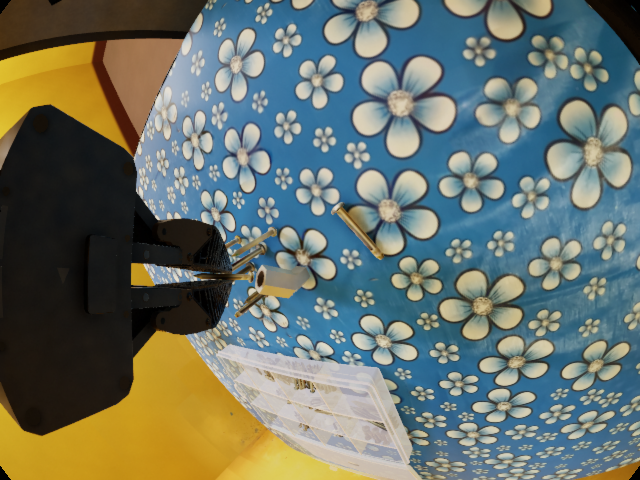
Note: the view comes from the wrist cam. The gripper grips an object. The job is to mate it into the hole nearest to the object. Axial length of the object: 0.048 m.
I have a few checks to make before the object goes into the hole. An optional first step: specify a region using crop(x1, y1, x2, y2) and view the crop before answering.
crop(200, 230, 300, 330)
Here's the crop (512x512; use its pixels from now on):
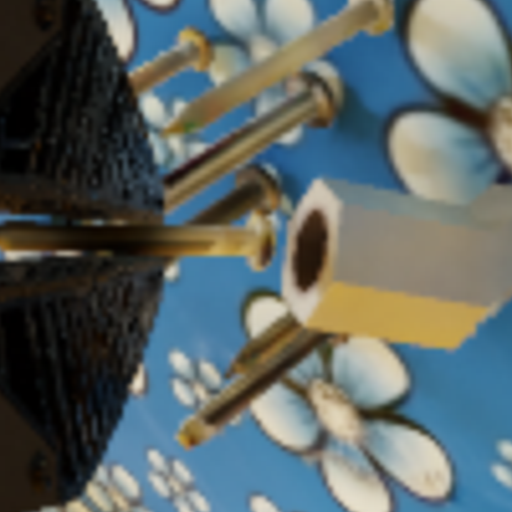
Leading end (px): (271, 241)
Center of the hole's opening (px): (309, 250)
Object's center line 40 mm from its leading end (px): (18, 236)
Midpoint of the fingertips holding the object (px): (137, 239)
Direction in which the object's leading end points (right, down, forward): [0.83, 0.07, 0.55]
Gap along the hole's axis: 5.3 mm
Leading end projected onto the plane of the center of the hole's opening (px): (302, 247)
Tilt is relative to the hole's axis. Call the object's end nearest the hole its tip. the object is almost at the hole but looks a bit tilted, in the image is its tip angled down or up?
its tip is angled up.
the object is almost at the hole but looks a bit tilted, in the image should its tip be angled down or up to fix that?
its tip should be angled down.
